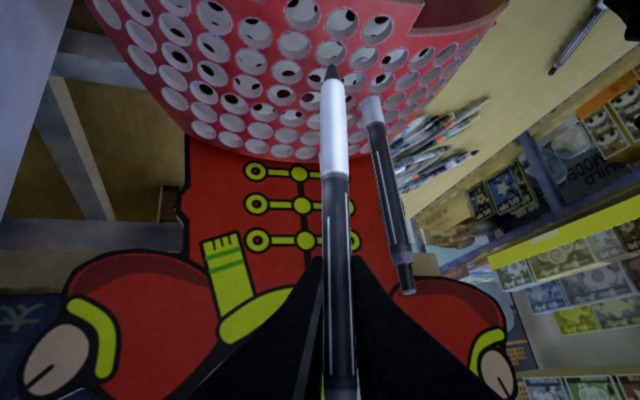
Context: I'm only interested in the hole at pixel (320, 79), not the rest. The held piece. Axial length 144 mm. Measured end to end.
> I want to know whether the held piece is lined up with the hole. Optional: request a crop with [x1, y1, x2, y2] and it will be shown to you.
[270, 0, 400, 130]
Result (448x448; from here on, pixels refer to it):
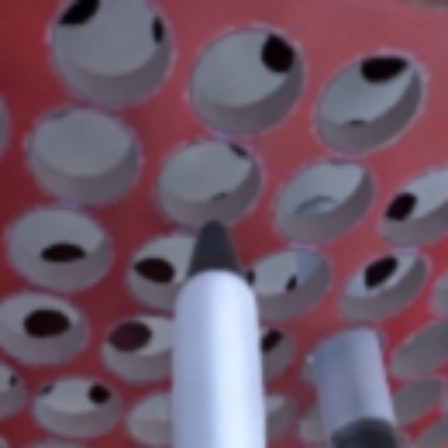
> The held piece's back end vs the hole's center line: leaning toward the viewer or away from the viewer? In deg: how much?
0.9 degrees away
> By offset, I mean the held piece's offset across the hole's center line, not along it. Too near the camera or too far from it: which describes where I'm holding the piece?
Too near the camera.
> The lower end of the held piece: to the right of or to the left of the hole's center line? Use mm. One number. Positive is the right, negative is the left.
6
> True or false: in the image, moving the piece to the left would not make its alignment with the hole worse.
True
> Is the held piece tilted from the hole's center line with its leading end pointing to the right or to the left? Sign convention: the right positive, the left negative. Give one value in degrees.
6.3
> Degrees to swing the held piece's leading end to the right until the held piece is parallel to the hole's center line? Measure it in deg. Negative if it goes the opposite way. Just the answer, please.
-6.3
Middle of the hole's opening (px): (175, 273)
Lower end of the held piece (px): (213, 227)
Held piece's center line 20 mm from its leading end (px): (216, 347)
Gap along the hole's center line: 3 mm
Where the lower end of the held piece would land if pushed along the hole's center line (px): (210, 211)
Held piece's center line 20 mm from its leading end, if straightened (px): (234, 343)
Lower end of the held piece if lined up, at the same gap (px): (177, 288)
